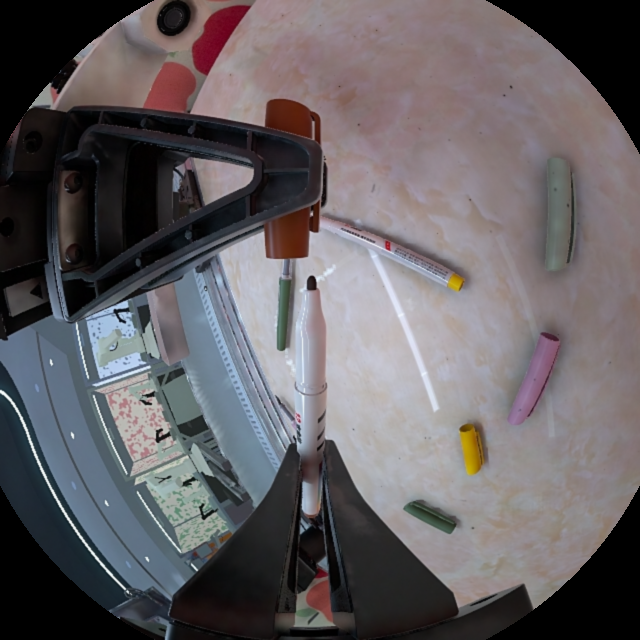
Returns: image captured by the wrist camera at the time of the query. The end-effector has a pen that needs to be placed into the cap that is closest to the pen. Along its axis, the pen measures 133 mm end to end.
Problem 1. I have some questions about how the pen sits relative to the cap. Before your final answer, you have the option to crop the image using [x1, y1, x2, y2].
[240, 230, 400, 390]
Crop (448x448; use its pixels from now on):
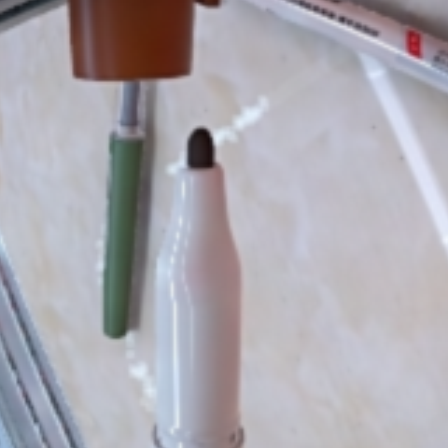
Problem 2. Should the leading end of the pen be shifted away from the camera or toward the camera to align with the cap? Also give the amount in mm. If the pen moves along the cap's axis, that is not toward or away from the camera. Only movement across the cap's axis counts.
Hard to tell from this view: probably between 1.0 mm toward and 10.0 mm away. A closer look or another angle would help.
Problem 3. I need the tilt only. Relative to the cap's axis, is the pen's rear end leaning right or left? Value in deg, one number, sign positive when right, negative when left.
0
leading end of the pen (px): (201, 127)
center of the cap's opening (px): (132, 75)
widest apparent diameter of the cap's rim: 104 px
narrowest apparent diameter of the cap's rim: 9 px
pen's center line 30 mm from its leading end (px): (198, 412)
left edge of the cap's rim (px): (80, 76)
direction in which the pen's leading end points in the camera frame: [0.02, -0.91, -0.41]
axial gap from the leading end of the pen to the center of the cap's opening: 4.2 mm
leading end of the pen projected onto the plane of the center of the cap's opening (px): (201, 78)
